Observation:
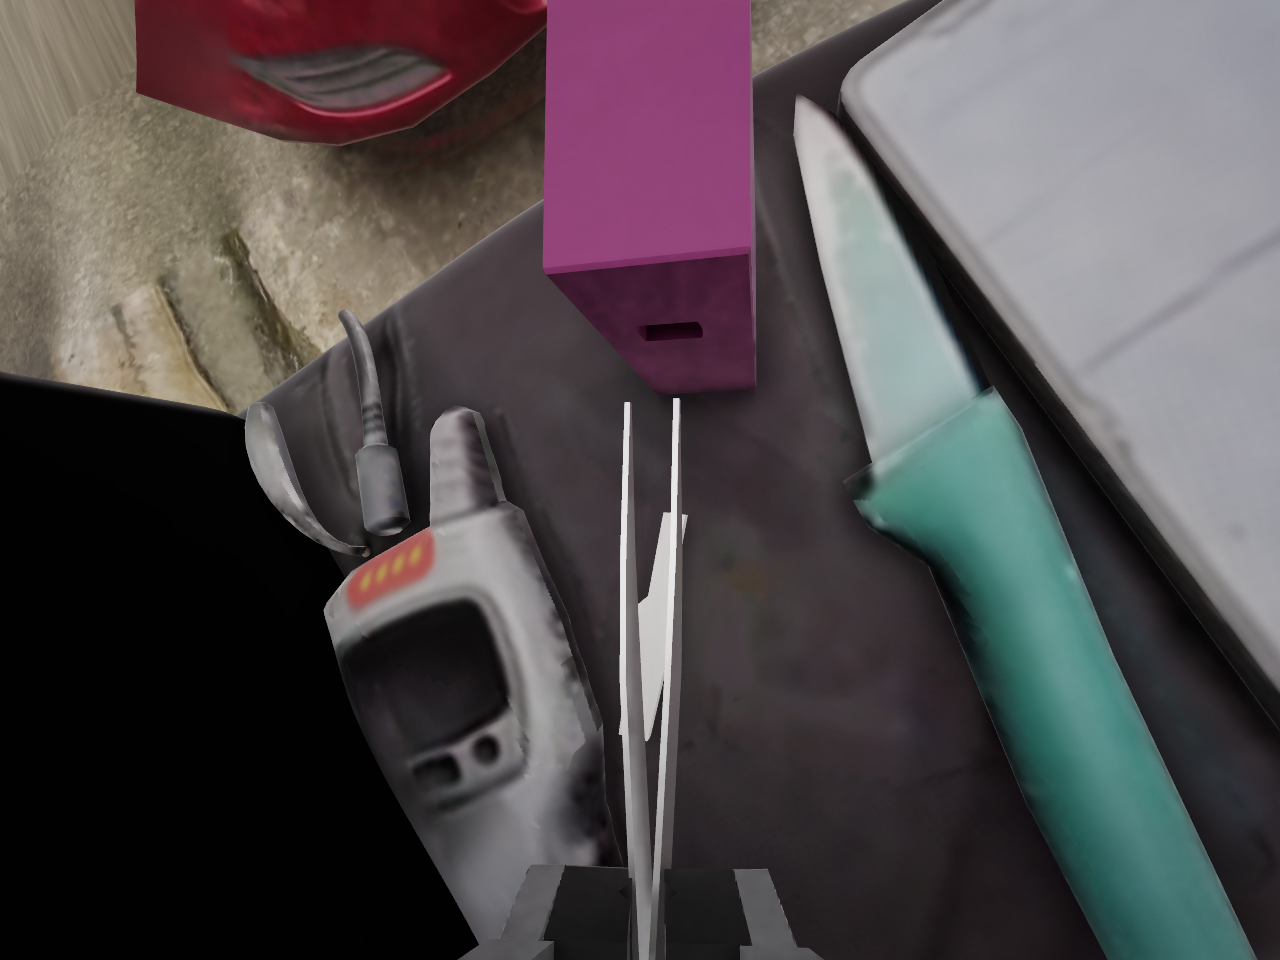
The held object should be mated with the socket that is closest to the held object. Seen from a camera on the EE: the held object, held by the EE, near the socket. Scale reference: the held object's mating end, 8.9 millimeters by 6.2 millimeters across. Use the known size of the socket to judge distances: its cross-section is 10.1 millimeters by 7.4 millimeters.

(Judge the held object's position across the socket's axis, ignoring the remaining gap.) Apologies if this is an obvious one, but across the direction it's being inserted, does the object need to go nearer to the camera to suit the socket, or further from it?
nearer
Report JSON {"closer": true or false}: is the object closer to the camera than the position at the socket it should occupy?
{"closer": false}
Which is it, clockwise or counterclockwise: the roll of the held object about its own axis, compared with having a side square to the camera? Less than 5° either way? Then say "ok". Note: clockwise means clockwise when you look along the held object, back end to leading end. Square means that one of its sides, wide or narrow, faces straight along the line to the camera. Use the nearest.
counterclockwise
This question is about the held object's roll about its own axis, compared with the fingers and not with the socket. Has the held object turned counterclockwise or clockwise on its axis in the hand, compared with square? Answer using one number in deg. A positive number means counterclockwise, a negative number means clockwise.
13
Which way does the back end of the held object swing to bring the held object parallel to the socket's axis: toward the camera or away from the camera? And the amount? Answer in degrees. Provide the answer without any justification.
away, 6°
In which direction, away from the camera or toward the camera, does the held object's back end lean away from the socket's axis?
toward
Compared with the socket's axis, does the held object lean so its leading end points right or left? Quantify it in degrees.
0°
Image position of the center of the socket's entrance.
[670, 332]
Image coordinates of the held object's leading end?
[652, 401]
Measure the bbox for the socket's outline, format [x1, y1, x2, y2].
[633, 321, 705, 341]
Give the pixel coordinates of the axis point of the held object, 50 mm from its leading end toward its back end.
[652, 733]
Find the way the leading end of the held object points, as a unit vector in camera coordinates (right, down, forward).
[0.00, -0.99, 0.16]
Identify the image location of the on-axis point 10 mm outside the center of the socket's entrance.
[670, 394]
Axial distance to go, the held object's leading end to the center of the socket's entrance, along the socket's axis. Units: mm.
11 mm
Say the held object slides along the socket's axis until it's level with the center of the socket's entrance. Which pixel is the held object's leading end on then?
[652, 336]
